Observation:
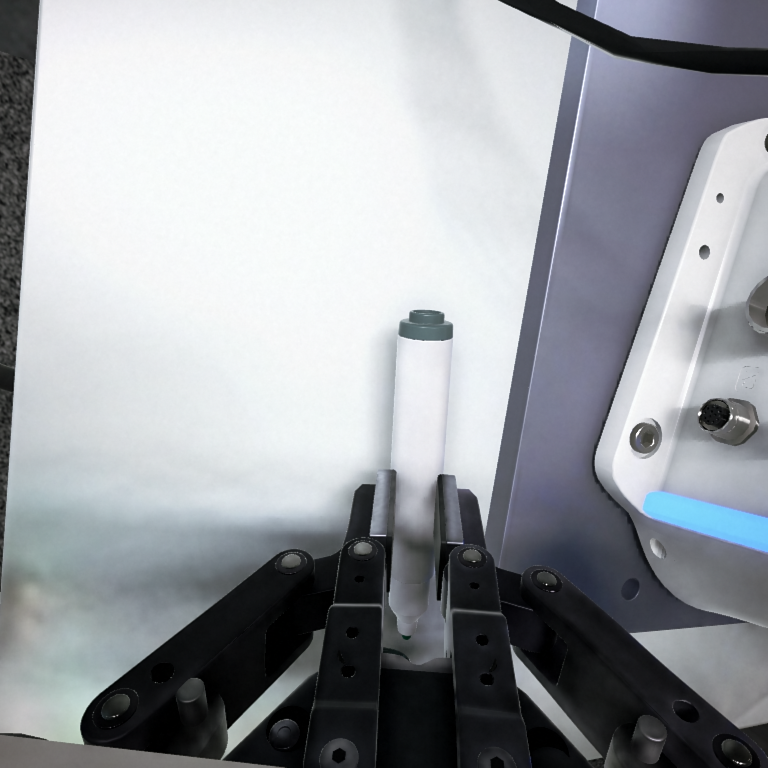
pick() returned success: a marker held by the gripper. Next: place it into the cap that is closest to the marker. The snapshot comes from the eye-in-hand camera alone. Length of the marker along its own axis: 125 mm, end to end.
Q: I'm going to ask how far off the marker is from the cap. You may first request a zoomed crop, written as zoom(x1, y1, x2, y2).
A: zoom(340, 550, 500, 710)
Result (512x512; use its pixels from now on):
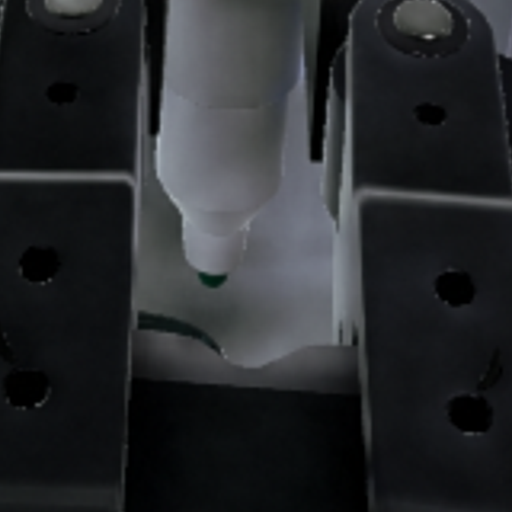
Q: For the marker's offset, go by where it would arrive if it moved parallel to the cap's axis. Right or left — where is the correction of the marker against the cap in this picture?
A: Left
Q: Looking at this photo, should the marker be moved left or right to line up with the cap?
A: It should be moved left.
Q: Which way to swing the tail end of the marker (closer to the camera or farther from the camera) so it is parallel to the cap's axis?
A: Farther
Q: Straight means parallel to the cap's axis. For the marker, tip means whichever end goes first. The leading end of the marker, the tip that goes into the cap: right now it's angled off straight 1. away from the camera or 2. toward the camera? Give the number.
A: 1
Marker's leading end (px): [212, 282]
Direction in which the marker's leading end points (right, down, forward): [-0.04, 0.96, 0.27]
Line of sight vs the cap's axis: 58°
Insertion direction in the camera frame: [-0.13, 0.99, 0.09]
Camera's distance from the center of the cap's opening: 23.2 cm
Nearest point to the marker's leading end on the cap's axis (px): [168, 275]
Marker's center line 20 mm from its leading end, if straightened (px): [233, 124]
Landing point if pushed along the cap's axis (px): [201, 360]
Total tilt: 11°
